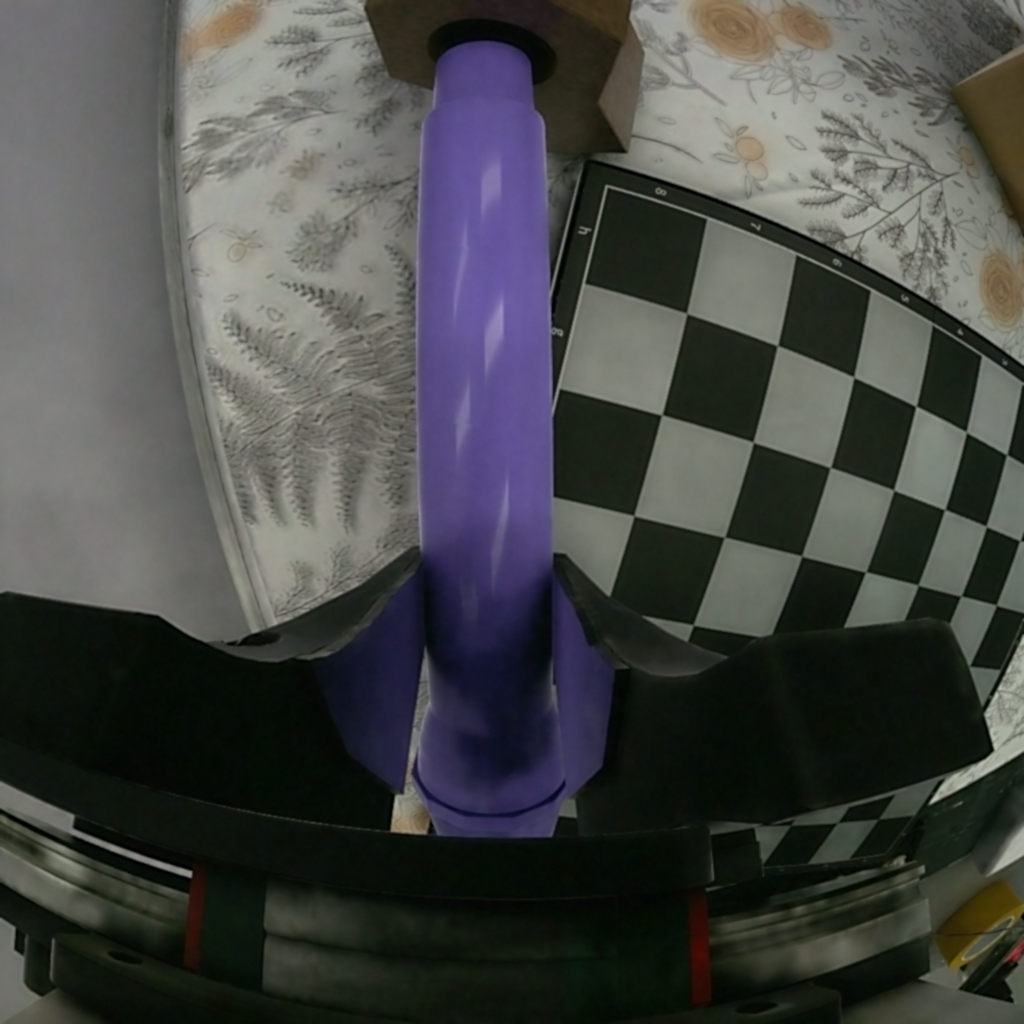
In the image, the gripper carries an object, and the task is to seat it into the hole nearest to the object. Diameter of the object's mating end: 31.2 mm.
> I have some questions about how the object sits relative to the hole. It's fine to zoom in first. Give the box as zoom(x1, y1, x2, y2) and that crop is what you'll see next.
zoom(180, 0, 740, 560)
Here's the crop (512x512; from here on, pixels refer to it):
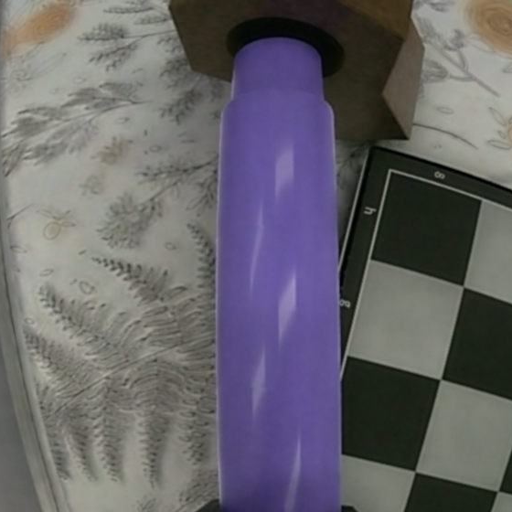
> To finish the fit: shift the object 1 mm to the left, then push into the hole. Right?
Not yet. That move goes the wrong way. Swing the object's rear end 11° to the left and 3° away from the viewer, pivoting on its leading end. Move the object 1 mm to the right. Then slide it straight in.
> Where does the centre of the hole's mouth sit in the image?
[285, 51]
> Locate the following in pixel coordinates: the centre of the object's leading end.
[277, 58]
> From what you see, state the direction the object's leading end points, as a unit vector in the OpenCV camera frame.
[-0.01, -0.97, -0.23]
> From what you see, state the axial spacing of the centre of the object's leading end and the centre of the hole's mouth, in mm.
3
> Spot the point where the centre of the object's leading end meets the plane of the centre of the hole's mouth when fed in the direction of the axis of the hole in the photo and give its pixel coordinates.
[279, 51]
